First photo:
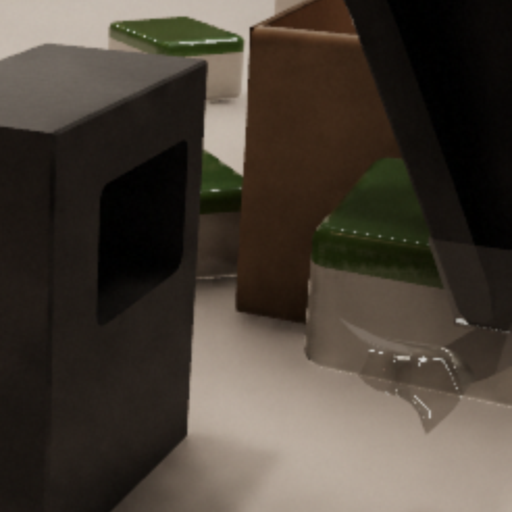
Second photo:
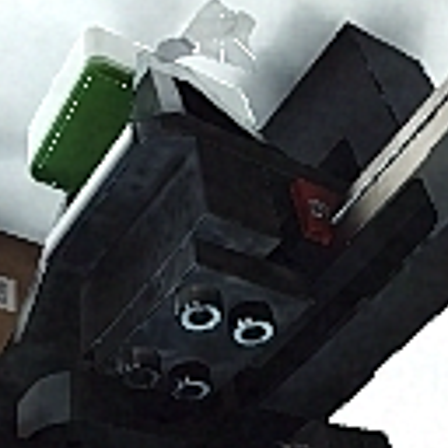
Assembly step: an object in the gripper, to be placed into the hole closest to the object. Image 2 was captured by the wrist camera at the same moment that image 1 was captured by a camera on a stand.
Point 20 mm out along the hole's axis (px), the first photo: (264, 250)
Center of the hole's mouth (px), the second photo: (316, 206)
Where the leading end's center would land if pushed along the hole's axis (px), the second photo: (321, 206)
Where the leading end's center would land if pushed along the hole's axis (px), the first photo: (140, 224)
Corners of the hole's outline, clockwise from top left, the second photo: (345, 133), (369, 192), (287, 279), (271, 218)
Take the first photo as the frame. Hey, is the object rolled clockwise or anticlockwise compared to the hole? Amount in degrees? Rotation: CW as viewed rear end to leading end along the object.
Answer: Anticlockwise, 5.8°
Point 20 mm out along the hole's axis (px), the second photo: (255, 182)
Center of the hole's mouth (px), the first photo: (144, 230)
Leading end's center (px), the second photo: (220, 166)
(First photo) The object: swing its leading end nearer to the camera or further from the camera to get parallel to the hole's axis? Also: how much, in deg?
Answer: Further, 1.0°
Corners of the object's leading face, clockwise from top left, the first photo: (374, 152), (362, 278), (298, 365), (308, 229)
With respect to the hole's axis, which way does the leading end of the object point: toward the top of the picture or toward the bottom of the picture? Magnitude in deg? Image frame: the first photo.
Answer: Up, 0.8°
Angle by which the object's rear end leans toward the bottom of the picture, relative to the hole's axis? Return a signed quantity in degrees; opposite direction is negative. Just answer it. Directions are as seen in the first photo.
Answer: 0.8
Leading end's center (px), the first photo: (337, 255)
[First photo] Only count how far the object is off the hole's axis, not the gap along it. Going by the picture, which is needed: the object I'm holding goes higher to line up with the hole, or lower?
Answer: lower
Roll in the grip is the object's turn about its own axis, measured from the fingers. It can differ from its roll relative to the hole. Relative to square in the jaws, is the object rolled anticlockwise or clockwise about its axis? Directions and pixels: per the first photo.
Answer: Anticlockwise
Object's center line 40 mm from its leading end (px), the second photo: (71, 104)
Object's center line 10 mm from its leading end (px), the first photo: (404, 267)
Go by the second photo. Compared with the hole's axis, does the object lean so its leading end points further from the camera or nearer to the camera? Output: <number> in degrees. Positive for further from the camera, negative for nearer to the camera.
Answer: -1.3
